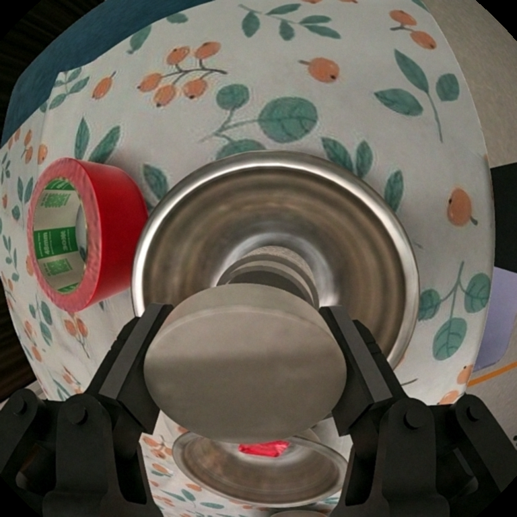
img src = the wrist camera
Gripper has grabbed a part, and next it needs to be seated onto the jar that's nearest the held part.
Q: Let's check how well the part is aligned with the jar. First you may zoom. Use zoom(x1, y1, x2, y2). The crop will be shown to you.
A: zoom(150, 240, 410, 500)
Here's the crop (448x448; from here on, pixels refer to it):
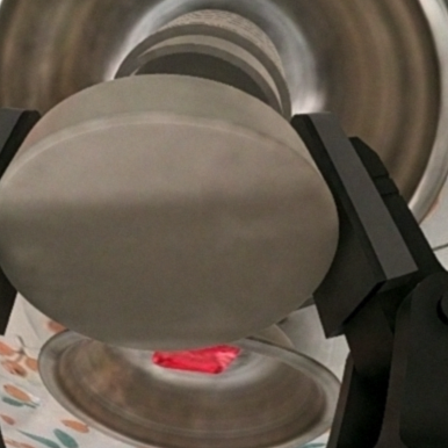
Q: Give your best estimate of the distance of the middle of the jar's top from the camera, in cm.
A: 9.2 cm
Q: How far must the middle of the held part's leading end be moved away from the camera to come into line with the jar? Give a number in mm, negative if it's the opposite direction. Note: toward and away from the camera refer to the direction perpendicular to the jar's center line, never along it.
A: -2
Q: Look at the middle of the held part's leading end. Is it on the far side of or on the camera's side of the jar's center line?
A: Far side
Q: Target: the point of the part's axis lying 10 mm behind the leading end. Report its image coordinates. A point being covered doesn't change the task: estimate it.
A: [163, 259]
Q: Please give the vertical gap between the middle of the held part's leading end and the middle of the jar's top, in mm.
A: 29
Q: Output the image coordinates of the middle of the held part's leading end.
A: [164, 215]
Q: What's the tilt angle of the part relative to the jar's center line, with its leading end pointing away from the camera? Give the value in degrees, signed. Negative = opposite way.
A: -2.5
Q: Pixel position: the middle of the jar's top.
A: [190, 135]
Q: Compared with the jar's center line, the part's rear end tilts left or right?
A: Right
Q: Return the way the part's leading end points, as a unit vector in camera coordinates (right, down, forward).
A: [-0.03, -0.27, 0.96]
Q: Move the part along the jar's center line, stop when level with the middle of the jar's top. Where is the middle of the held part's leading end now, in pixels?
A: [191, 142]
